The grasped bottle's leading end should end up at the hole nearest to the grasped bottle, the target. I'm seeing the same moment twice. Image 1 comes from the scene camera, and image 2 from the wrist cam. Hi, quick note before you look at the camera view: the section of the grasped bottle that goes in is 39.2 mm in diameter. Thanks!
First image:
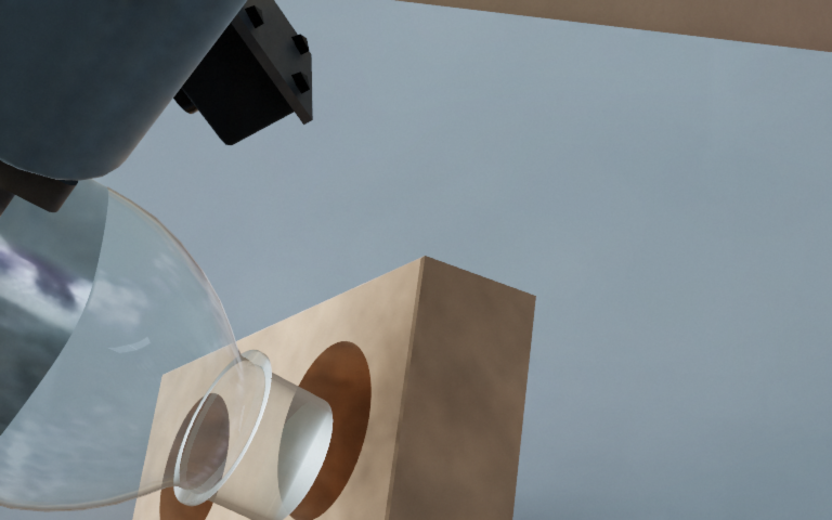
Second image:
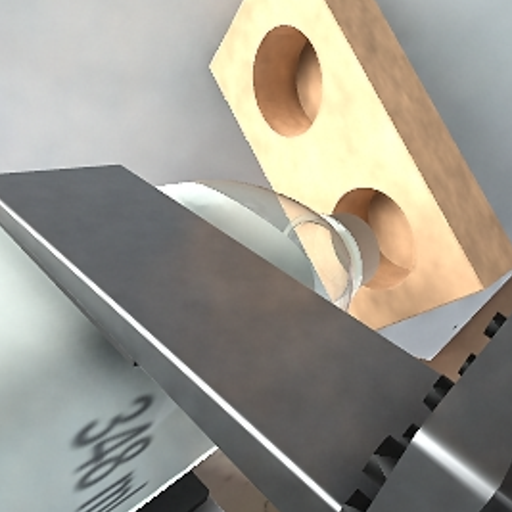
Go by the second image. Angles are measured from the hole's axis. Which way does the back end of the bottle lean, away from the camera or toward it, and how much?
Toward the camera, 10 degrees.
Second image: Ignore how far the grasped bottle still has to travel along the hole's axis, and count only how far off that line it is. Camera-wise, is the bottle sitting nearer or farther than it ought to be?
farther
